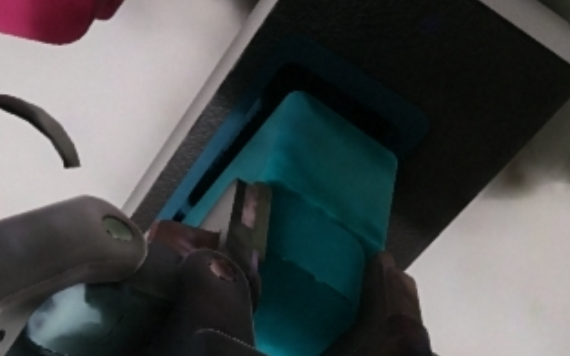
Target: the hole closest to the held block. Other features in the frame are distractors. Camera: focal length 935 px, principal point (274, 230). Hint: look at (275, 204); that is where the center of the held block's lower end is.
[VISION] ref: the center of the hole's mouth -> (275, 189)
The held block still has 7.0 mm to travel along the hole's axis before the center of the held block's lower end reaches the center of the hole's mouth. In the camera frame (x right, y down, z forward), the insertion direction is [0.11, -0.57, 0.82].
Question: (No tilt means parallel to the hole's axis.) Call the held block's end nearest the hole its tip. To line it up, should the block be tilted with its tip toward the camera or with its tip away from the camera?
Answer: Tilt it 3° with its tip away from the camera.
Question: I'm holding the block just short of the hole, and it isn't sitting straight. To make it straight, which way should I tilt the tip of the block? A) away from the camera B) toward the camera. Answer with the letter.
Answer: A
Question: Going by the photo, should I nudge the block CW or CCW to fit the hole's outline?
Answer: Nudge it 3° CCW.
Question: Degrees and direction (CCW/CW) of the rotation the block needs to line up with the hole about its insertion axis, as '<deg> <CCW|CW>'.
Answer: 3 CCW
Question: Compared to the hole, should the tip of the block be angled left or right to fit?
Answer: Left.
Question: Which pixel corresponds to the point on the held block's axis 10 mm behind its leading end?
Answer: (269, 228)
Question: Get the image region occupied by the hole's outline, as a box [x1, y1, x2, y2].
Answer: [156, 55, 408, 301]
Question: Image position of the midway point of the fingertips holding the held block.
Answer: (294, 263)
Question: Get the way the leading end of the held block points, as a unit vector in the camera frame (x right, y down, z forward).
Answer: [0.17, -0.60, 0.78]
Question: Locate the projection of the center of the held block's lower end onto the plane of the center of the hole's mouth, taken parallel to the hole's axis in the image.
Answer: (278, 190)
